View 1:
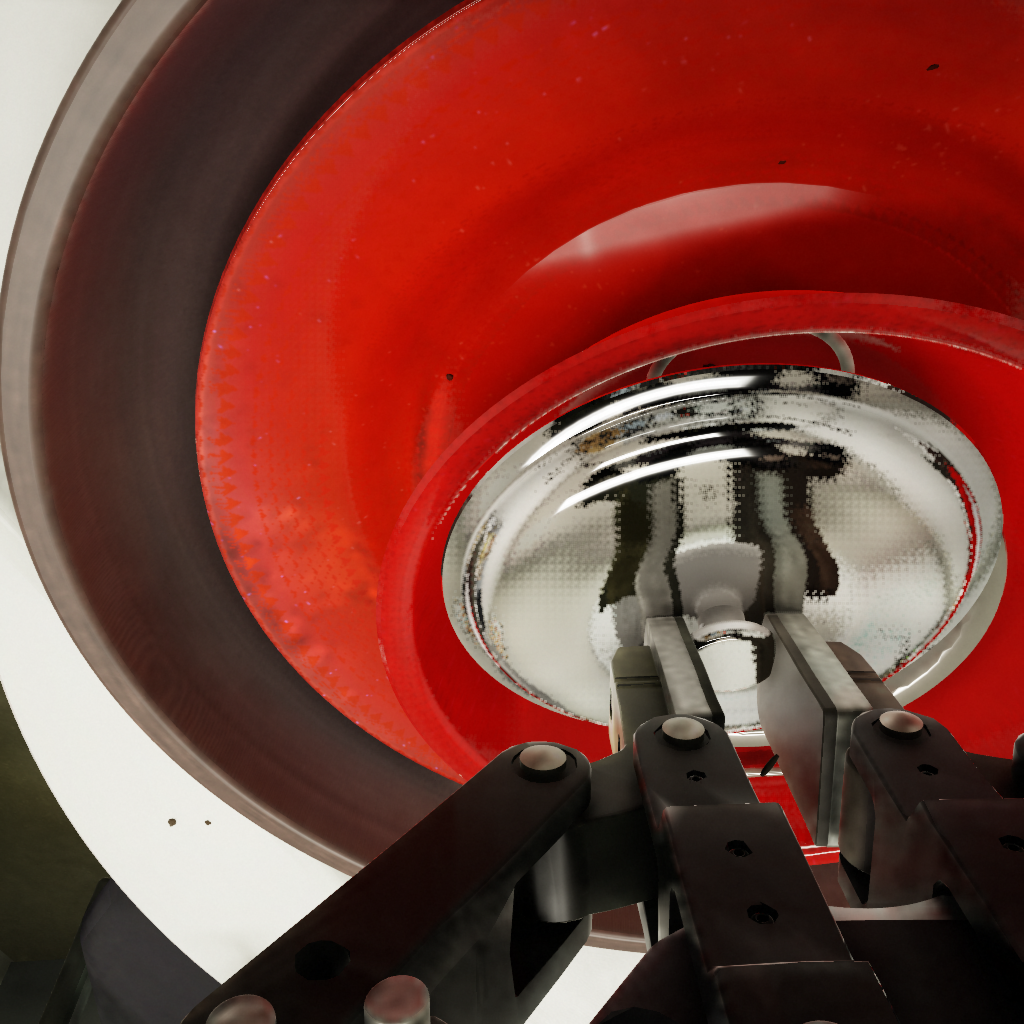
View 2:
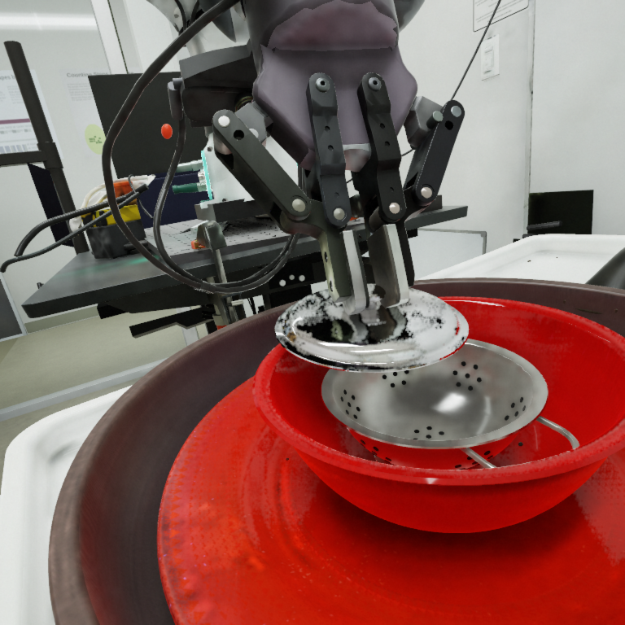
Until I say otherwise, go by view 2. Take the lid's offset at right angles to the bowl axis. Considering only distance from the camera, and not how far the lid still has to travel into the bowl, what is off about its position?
It is too far from the camera
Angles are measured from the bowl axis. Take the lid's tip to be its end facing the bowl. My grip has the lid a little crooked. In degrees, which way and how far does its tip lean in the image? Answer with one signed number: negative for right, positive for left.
6°
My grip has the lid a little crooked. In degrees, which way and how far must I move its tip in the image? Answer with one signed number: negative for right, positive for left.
-6°
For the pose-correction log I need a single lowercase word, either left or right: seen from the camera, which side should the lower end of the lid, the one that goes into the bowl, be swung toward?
right
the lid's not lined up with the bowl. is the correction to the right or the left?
to the right
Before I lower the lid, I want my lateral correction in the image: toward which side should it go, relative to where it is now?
The right.
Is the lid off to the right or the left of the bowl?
It's off to the left.
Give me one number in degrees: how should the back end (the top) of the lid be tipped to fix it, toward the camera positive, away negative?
-4°
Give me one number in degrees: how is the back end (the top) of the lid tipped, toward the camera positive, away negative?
+4°
